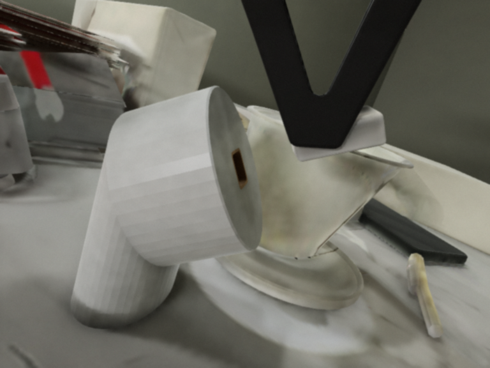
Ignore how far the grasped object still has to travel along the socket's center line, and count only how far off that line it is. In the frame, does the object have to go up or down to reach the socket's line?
It has to go down in the frame.
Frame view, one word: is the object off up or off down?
up
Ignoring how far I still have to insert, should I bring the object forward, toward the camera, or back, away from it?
I should bring it back.
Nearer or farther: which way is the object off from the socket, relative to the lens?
Nearer
